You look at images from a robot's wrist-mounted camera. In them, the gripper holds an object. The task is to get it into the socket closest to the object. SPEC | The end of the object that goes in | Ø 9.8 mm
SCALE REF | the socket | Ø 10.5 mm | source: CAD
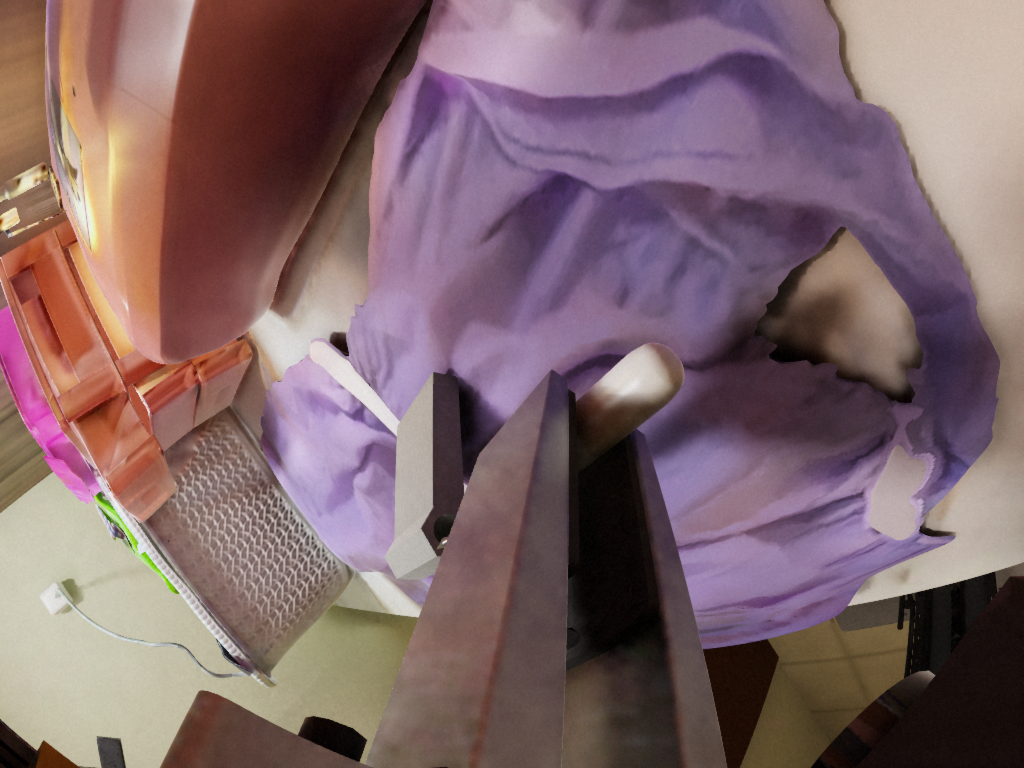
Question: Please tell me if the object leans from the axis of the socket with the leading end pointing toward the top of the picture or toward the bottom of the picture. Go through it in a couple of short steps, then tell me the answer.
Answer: Leading end at (437, 548)
50 mm back along its center line: (538, 469)
If it were straight, that would be at (523, 494)
The difference has a component of 29.6 px toward the top of the picture
At about 4.56 px/mm, that's 29.6 / 4.56 = 6.5 mm
Its tail end leans asin(6.5 / 50) = 7° that way, so its leading end points toward the bottom of the picture
Answer: Down

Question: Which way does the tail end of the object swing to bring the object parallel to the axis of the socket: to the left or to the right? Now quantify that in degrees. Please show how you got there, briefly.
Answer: Leading end at (437, 548)
50 mm back along its center line: (538, 469)
If it were straight, that would be at (523, 494)
The difference has a component of 17.9 px to the right
At about 4.4 px/mm, that's 17.9 / 4.4 = 4.1 mm
Its tail end leans asin(4.1 / 50) = 5° that way, so its leading end points to the left
Answer: Left, 5°

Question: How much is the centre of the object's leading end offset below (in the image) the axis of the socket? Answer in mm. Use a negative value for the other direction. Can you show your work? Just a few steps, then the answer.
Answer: Leading end at (437, 548), socket at (450, 530)
Gap along the axis ≈ 2.8 mm
Pushed straight in, it lands at (433, 550)
Its miss has a component of 22.4 px toward the bottom of the picture
Scale that way ≈ 3.27 px/mm
Offset = 22.4 / 3.27 = 6.9 mm
Answer: 6.9
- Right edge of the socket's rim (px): (467, 533)
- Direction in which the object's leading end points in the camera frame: [-0.53, 0.57, 0.62]
